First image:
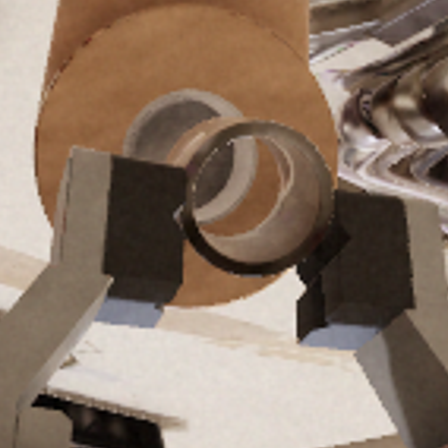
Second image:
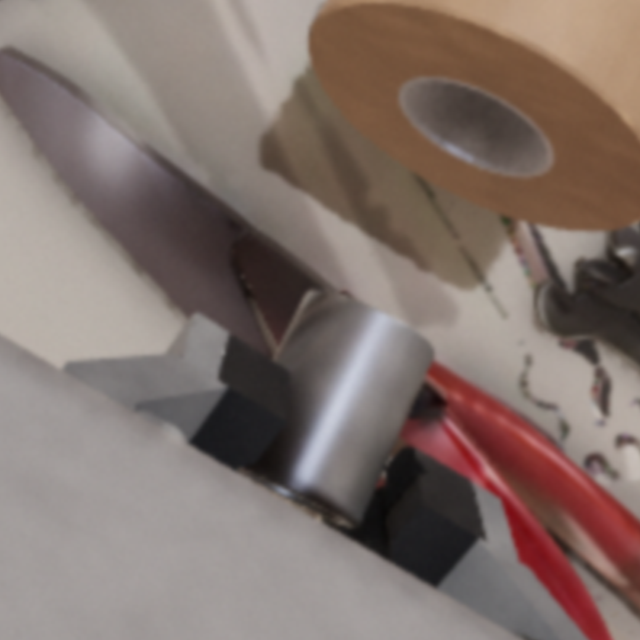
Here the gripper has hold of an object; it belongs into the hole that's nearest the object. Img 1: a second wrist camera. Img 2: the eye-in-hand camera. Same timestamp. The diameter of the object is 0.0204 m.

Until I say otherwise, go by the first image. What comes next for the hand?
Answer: Swing the object's back end 3° right, pivoting on its leading end. Shift the object 2 mm up in the image. Then push it straight in.

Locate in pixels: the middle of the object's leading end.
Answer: (227, 183)

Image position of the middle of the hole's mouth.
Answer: (190, 158)

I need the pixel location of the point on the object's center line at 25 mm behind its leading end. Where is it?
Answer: (255, 199)

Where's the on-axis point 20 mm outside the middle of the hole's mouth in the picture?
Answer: (210, 164)

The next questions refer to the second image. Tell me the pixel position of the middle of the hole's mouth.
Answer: (474, 129)

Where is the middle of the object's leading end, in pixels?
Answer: (370, 322)

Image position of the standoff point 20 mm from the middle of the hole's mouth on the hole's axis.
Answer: (414, 239)

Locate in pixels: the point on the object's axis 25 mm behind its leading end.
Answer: (294, 485)

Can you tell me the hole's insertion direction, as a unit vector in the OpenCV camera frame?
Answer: [0.48, -0.85, 0.24]

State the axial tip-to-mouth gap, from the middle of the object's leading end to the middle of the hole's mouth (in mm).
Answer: 34 mm

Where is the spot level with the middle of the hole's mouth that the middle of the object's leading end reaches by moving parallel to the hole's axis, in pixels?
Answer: (478, 124)

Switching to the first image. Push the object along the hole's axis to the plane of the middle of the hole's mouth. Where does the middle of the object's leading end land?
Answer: (190, 169)

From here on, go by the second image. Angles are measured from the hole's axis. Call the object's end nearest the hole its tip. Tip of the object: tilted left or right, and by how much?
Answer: Left by 3°

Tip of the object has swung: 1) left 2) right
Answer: 1
